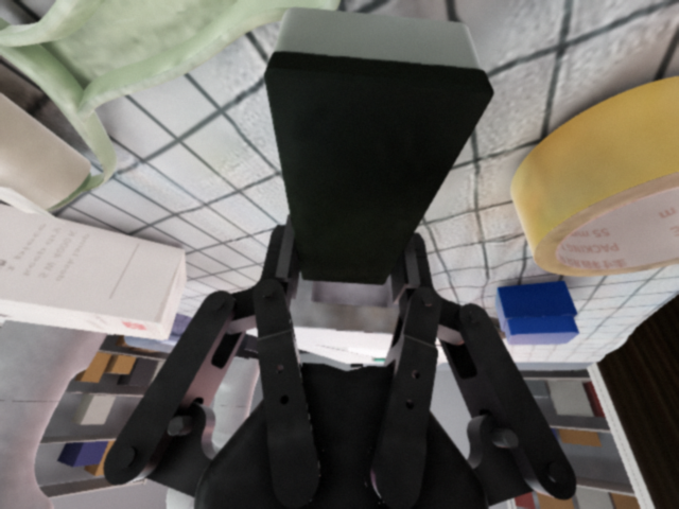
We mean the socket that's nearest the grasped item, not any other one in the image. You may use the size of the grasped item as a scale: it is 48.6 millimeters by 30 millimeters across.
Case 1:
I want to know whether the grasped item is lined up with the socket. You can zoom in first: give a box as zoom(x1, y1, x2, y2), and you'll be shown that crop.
zoom(180, 0, 580, 400)
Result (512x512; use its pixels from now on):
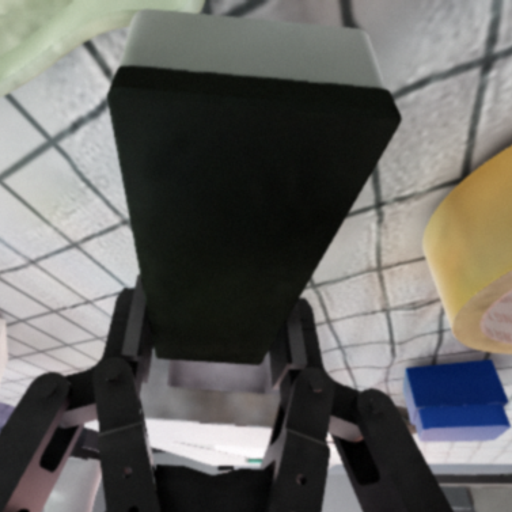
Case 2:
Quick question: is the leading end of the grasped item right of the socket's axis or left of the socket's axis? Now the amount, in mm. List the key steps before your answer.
Leading end at (209,333), socket at (224,356)
Gap along the axis ≈ 10.8 mm
Pushed straight in, it lands at (207,344)
Its miss has a component of 18.8 px left
Scale that way ≈ 2.02 px/mm
Offset = 18.8 / 2.02 = 9.3 mm
Answer: Left, 9.3 mm
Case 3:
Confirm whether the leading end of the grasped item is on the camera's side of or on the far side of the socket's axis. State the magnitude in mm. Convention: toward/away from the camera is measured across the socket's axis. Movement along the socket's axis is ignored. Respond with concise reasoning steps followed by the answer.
Leading end at (209,333), socket at (224,356)
Gap along the axis ≈ 10.8 mm
Pushed straight in, it lands at (207,344)
Its miss has a component of 8.3 px away from the camera
Scale that way ≈ 1.82 px/mm
Offset = 8.3 / 1.82 = 4.6 mm
Answer: Far side, 4.6 mm
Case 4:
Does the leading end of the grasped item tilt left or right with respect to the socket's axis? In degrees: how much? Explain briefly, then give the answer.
Leading end at (209,333)
50 mm back along its center line: (220,268)
If it were straight, that would be at (220,264)
The difference has a component of 1.0 px right
At about 2.95 px/mm, that's 1.0 / 2.95 = 0.3 mm
Its back end leans asin(0.3 / 50) = 0° that way
Answer: 0 degrees
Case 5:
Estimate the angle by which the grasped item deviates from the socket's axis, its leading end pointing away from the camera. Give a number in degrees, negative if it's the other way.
2
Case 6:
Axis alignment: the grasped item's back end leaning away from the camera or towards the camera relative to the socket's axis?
Towards
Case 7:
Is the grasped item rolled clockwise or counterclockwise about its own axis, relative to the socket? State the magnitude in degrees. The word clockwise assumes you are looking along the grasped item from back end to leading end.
Counterclockwise, 1 degree
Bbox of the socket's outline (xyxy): [165, 321, 280, 395]
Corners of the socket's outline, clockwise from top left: (173,321), (276,329), (280,395), (165,386)
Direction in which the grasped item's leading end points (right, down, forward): [-0.06, 0.47, 0.88]
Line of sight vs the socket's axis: 25 degrees
